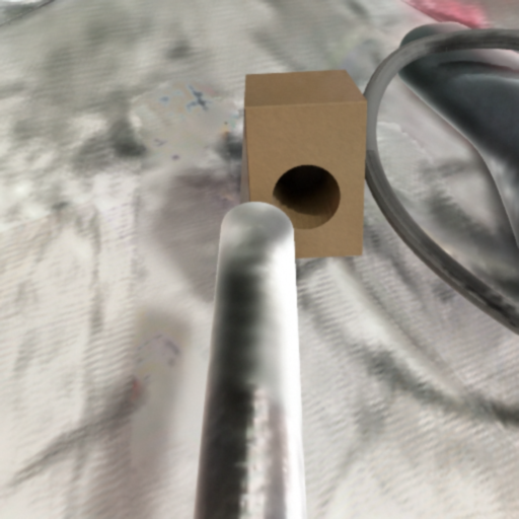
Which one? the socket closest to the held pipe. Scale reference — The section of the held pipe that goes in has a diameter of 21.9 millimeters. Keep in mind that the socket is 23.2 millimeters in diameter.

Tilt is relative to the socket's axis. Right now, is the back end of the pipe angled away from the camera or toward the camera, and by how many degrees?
Away from the camera, 13.5 degrees

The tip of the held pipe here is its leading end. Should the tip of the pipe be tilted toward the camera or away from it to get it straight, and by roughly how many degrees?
Away from the camera, 13.5°

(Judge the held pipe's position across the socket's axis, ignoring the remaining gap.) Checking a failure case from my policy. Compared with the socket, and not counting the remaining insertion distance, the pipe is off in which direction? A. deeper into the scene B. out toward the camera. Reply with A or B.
B

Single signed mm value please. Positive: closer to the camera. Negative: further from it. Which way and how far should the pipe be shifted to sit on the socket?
-2.4

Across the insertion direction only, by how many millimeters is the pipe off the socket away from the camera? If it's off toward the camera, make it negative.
-2.4 mm

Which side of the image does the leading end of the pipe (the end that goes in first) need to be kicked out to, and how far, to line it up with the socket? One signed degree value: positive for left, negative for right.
2.8°

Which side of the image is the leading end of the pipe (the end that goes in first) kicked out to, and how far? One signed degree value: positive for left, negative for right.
-2.8°

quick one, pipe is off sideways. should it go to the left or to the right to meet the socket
to the right
